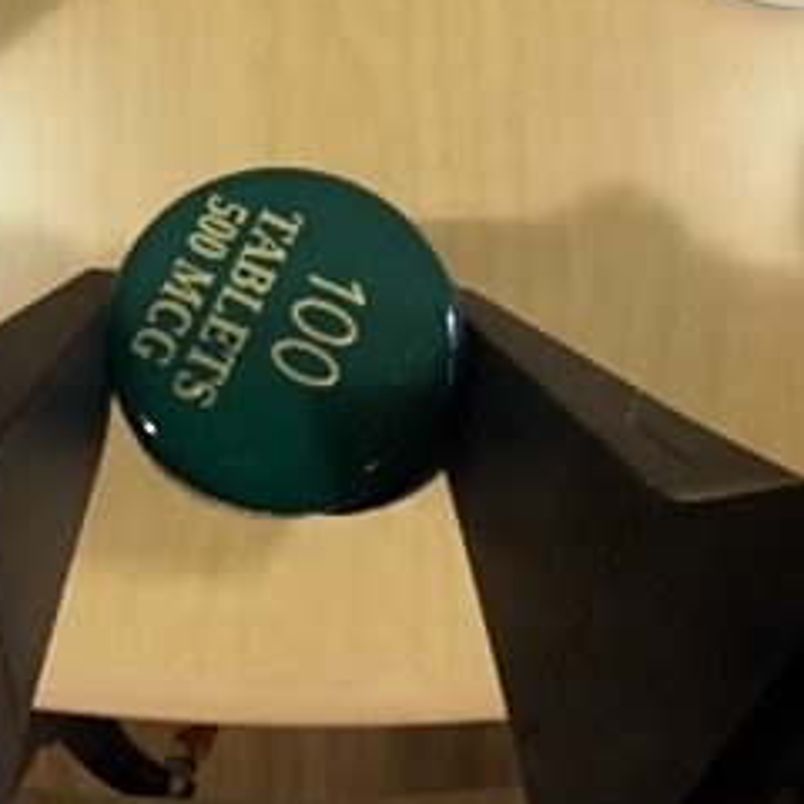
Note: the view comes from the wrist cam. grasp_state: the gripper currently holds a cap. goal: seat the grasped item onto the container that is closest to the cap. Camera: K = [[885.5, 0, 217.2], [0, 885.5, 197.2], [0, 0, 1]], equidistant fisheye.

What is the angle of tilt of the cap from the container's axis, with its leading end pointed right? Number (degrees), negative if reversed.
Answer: -9.6
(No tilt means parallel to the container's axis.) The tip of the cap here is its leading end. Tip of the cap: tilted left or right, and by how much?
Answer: Left by 9.6°
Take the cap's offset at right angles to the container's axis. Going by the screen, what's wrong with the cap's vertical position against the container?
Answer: It's high
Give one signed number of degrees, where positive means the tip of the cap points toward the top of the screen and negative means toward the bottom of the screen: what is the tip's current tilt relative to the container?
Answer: -24.3
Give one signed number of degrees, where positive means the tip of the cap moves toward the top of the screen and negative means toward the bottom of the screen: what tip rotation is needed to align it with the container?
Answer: 24.3
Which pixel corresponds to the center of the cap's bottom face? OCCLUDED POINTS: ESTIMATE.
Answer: (274, 364)
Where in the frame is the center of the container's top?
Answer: (332, 413)
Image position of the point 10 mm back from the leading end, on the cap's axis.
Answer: (282, 345)
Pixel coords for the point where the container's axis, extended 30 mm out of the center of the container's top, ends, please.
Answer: (323, 481)
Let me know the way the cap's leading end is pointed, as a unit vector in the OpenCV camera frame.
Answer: [-0.02, 0.41, 0.91]
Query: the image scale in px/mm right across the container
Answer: 7.1
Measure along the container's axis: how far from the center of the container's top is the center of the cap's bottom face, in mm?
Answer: Unclear from nearly end-on: roughly 5 to 19 mm. A look from the side would settle it.
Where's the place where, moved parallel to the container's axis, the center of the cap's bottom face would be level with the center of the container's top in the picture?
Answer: (282, 348)
